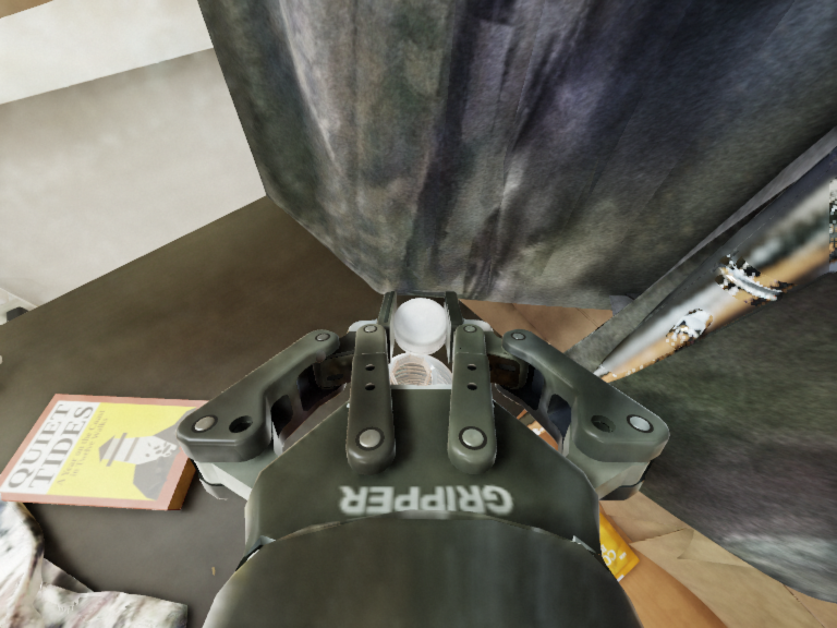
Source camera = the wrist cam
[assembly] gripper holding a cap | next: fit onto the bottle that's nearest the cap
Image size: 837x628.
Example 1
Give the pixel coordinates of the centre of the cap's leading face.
(420, 331)
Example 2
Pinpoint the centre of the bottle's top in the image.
(410, 371)
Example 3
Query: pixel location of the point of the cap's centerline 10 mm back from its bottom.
(420, 322)
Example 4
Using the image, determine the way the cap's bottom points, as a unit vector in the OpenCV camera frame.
[-0.01, 0.53, 0.85]
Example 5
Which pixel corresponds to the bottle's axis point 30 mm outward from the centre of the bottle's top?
(408, 348)
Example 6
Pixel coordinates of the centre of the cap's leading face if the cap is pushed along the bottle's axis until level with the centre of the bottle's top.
(420, 346)
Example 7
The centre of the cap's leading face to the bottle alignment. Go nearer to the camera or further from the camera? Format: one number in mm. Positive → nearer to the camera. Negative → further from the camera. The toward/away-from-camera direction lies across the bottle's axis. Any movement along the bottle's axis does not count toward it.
15.0
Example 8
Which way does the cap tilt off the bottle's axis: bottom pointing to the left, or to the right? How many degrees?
1° left
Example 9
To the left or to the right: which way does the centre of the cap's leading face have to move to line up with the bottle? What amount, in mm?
6.7 mm left
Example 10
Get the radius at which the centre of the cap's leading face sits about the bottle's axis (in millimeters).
16.4
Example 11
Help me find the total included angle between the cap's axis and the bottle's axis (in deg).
1
